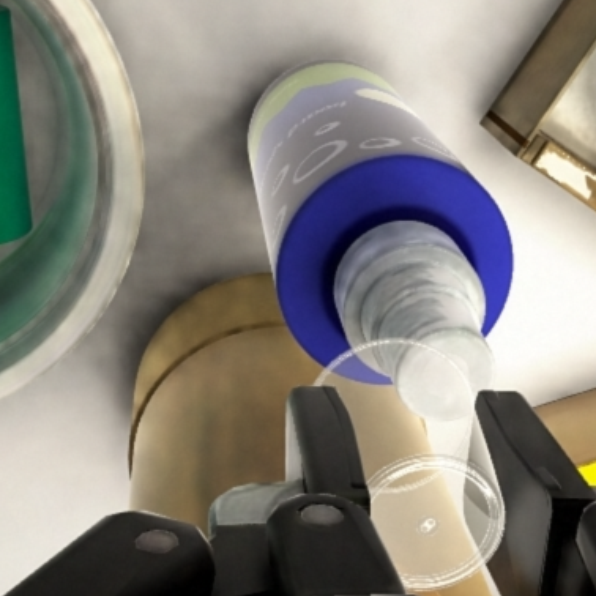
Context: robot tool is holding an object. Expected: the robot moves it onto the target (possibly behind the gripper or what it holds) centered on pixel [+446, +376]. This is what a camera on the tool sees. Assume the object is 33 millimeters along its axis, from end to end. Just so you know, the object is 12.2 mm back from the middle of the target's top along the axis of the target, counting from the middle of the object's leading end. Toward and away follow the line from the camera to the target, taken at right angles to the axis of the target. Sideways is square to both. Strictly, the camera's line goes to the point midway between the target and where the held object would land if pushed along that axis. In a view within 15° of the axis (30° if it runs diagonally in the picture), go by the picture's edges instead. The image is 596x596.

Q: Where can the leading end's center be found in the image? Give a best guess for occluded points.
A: (389, 416)
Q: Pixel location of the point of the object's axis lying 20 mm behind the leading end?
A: (411, 478)
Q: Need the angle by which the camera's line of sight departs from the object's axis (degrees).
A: 28 deg
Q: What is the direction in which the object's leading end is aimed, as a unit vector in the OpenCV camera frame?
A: [-0.05, -0.40, 0.92]
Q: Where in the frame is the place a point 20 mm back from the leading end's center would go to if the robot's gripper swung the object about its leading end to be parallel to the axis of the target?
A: (411, 478)
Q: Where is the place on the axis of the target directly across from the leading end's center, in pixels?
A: (461, 407)
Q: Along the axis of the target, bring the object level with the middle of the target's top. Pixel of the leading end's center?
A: (378, 385)
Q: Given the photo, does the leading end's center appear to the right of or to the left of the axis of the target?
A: Left
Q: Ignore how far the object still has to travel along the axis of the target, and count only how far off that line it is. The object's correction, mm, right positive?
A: 11.1 mm
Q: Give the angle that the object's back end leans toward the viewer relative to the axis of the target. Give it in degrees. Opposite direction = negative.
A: 0
